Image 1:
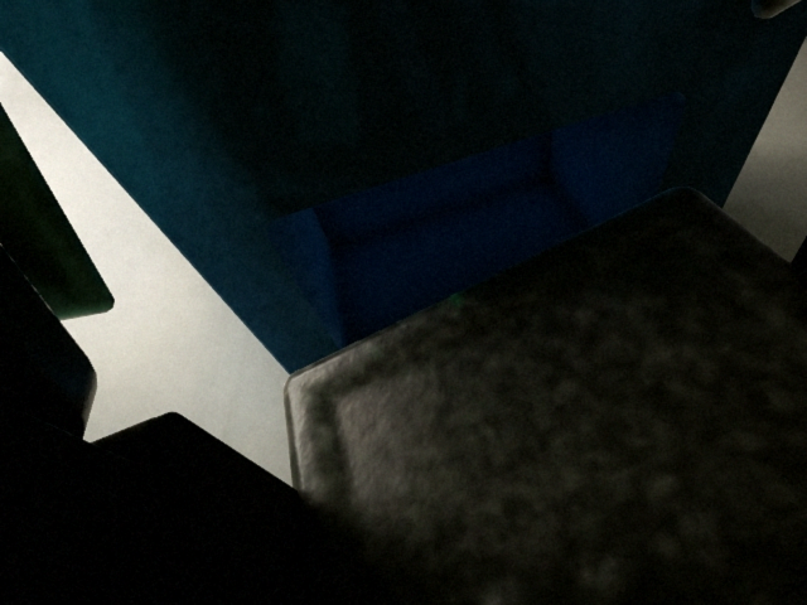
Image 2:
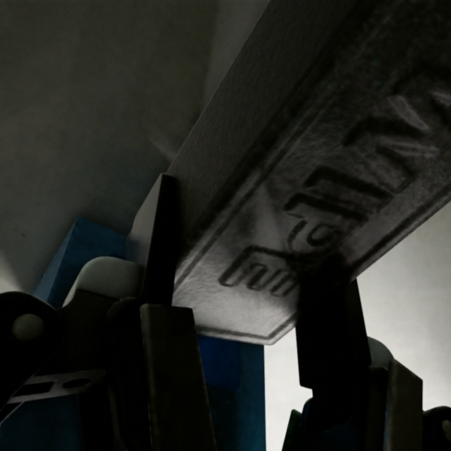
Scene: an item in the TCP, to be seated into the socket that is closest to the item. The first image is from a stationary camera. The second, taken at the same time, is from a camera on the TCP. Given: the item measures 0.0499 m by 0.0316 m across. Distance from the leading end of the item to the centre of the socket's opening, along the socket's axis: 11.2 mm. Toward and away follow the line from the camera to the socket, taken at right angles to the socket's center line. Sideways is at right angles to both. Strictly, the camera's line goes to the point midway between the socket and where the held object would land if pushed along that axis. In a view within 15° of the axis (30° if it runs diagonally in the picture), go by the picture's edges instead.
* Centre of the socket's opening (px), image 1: [481, 256]
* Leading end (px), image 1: [494, 342]
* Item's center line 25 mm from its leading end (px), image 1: [595, 538]
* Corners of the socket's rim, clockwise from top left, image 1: [259, 223], [692, 85], [630, 278], [348, 365]
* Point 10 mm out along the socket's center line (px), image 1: [507, 307]
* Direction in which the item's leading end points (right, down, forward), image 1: [-0.27, -0.73, 0.62]
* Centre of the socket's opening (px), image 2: [173, 321]
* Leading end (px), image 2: [199, 293]
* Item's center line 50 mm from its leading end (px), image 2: [290, 190]
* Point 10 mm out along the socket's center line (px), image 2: [189, 307]
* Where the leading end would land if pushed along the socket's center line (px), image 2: [182, 310]
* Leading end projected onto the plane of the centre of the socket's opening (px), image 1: [469, 284]
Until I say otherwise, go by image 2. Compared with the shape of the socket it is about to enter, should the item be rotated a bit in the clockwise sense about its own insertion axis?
Yes
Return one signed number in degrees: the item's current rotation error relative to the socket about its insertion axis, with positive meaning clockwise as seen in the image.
-10
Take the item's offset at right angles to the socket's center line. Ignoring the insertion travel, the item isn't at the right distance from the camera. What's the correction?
Bring it closer to the camera.
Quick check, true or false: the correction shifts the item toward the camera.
True
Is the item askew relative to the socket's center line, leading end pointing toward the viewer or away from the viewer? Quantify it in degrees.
Away, 1°
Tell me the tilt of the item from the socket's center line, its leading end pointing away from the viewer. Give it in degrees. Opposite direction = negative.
1
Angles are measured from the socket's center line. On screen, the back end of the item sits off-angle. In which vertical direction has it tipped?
Up
